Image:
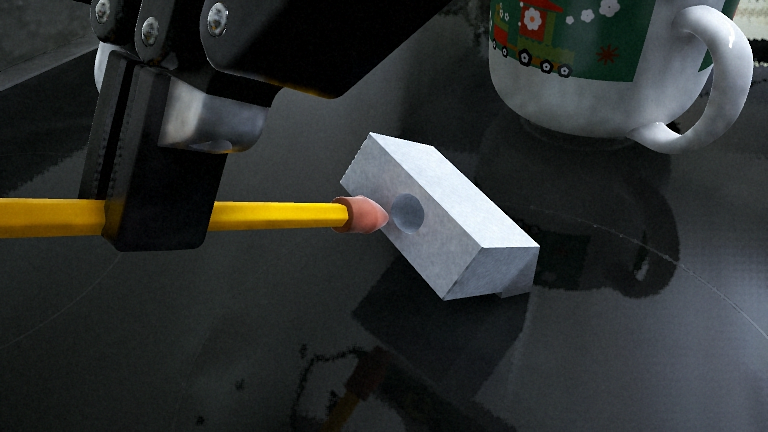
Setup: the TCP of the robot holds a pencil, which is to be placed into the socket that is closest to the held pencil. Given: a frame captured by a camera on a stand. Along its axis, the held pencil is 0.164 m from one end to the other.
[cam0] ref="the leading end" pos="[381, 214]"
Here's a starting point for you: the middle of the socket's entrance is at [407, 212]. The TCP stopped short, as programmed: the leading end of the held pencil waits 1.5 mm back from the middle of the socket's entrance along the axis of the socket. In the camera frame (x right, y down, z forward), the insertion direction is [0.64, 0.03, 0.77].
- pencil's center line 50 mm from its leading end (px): [275, 215]
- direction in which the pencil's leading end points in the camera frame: [0.59, -0.01, 0.81]
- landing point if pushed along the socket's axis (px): [383, 214]
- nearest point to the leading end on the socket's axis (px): [404, 212]
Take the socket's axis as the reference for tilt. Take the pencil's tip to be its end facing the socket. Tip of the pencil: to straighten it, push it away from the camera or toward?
Toward
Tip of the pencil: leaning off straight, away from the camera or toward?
Away
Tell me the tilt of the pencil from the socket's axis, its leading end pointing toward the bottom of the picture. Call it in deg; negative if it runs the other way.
-2
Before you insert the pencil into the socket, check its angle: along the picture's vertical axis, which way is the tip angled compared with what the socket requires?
Up
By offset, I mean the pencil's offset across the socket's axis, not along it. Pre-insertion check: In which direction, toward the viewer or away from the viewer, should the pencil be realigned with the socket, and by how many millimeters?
Toward the viewer, 10.5 mm
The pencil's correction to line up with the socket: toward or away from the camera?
Toward
